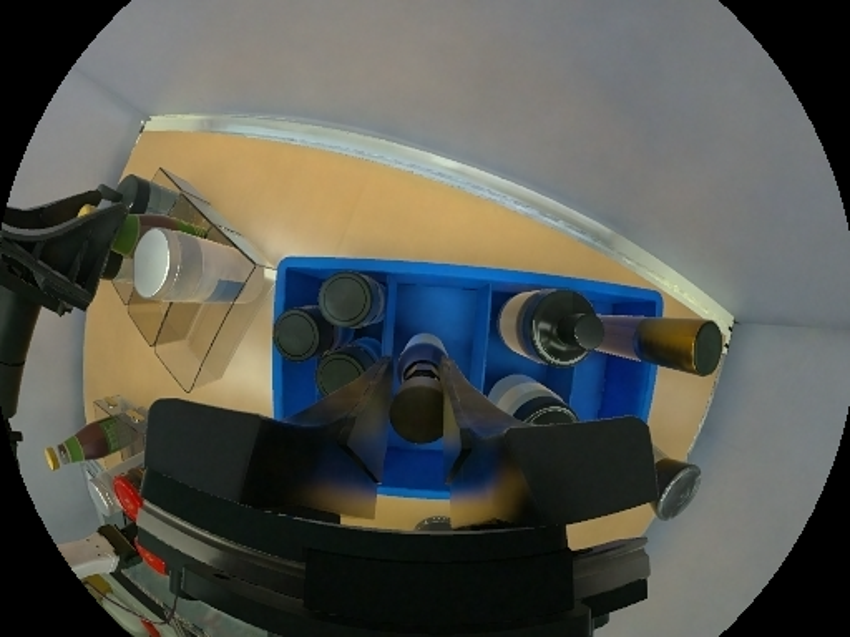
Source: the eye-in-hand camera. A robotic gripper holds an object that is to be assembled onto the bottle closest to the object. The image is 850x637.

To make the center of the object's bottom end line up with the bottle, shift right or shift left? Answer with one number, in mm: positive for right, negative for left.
0
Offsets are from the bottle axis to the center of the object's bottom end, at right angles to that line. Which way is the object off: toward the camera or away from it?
Away from the camera, 3 mm.
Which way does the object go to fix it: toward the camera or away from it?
Toward the camera, 3 mm.
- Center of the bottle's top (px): (423, 387)
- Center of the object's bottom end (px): (422, 403)
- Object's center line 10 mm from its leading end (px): (421, 409)
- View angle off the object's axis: 18°
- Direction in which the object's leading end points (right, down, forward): [0.02, -0.03, 1.00]
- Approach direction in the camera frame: [0.01, -0.03, 1.00]
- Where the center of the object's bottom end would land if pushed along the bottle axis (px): (422, 393)
